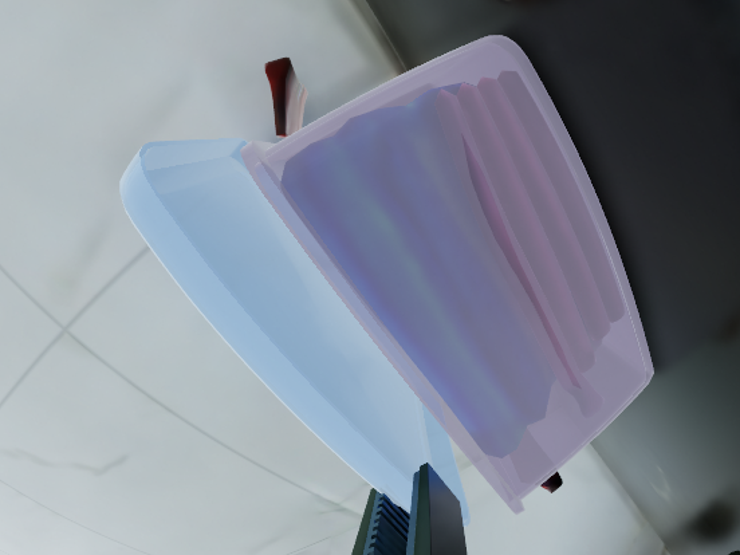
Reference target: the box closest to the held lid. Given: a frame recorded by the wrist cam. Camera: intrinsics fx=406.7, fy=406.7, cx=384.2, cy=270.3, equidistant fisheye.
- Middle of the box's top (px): (392, 325)
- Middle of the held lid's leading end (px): (341, 313)
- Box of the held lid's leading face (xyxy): [116, 137, 477, 540]
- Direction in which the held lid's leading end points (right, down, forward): [0.82, -0.56, -0.15]
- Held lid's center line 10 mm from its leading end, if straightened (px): (323, 325)
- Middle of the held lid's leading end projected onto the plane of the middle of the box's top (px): (370, 293)
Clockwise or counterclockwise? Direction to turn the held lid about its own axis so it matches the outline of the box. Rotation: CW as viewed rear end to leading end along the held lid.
Clockwise
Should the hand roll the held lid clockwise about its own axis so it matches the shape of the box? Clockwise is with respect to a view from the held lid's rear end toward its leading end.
Yes
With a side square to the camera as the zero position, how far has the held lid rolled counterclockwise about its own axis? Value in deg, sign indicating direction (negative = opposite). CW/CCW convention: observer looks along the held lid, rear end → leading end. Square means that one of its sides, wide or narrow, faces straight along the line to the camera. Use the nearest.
-18
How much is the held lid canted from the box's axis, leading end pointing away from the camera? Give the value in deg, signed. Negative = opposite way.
-6
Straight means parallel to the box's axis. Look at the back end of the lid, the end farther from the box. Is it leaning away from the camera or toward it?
Away
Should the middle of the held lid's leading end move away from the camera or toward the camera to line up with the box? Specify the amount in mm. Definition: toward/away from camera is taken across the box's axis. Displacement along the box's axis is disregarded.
Can't tell exactly from this view: somewhere between 8.0 mm toward and 13.0 mm away. I'd look again from closer, or from another side.
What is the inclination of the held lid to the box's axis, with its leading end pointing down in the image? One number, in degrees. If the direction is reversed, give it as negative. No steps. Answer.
0
